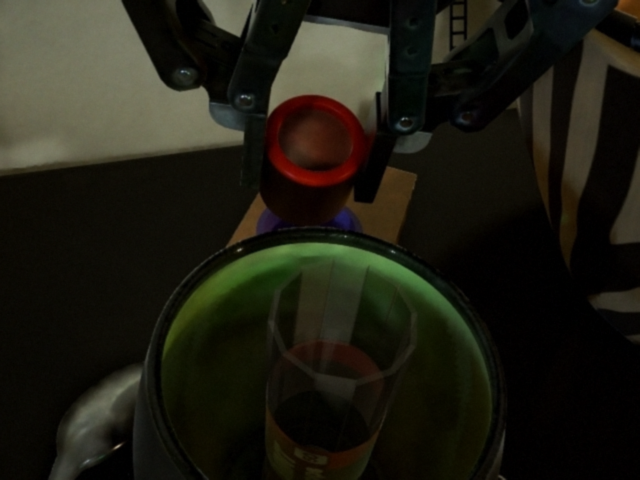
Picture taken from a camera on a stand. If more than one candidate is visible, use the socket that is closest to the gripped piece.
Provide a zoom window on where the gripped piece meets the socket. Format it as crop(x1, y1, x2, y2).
crop(150, 20, 460, 330)
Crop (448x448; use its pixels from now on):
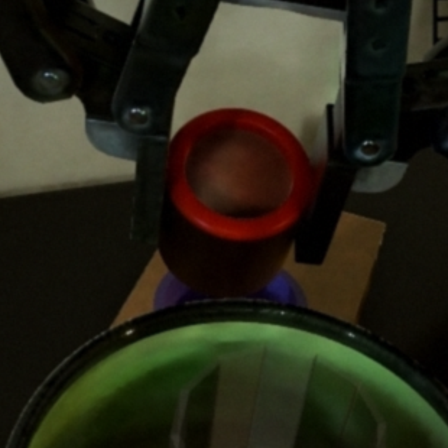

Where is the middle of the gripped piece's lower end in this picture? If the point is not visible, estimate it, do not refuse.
[223, 236]

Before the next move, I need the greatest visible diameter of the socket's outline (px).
135 px

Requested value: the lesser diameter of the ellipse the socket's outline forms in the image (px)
98 px

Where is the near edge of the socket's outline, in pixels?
[225, 356]

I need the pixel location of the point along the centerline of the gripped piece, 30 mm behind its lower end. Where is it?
[238, 182]

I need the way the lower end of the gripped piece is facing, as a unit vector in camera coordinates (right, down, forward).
[-0.15, 0.38, 0.91]

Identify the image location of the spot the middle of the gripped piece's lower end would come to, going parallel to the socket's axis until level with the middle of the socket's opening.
[215, 316]

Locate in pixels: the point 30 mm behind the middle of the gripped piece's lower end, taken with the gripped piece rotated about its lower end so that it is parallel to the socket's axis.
[231, 150]

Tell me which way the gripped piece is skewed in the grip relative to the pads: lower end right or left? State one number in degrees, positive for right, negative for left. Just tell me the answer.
-1

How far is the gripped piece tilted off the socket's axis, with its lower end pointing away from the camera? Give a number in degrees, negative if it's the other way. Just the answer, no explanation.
+20

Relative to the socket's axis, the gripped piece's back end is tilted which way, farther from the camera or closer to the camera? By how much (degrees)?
Closer, 20°

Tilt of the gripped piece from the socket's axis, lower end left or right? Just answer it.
Left

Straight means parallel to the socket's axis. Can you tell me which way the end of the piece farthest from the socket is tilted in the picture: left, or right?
Right

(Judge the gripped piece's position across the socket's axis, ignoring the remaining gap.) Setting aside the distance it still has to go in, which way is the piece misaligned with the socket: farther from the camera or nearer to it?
Nearer

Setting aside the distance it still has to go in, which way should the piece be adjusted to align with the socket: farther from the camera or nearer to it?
Farther

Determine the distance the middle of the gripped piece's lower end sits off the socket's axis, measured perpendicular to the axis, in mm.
7.4 mm
